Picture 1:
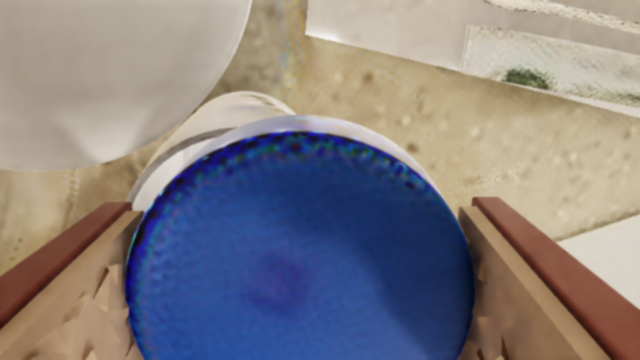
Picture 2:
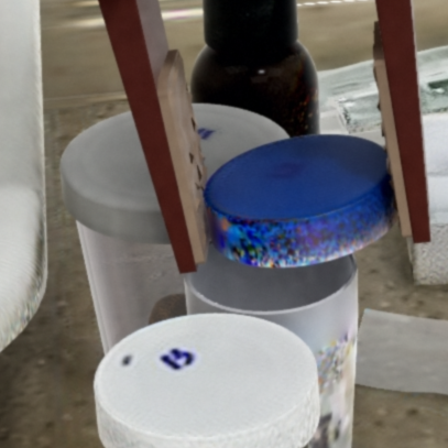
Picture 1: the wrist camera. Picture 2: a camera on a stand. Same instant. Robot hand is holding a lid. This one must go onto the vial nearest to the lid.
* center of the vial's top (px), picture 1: (244, 246)
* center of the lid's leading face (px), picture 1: (303, 265)
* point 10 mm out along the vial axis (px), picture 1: (243, 279)
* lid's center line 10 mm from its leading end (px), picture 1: (300, 304)
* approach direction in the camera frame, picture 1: [-0.13, -0.32, 0.94]
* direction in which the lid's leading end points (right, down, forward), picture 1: [0.00, -0.29, 0.96]
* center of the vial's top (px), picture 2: (270, 266)
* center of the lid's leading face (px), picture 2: (306, 220)
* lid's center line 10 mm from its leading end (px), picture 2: (298, 177)
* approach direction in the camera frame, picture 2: [0.03, 0.86, 0.52]
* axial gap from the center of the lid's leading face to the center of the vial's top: 10 mm
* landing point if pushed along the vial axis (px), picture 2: (308, 262)
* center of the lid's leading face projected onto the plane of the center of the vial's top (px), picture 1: (296, 233)

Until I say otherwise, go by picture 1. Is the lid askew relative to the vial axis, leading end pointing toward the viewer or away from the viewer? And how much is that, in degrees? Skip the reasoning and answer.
away, 2°

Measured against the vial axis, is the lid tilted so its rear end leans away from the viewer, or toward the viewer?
toward

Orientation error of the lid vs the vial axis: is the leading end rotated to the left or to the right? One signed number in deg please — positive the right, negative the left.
7

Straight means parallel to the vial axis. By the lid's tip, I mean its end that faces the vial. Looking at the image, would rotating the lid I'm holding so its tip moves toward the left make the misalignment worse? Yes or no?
No

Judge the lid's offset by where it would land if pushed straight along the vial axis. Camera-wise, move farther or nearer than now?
Farther

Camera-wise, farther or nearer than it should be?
Nearer

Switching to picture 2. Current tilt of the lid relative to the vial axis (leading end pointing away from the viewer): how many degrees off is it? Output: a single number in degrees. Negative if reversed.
-3
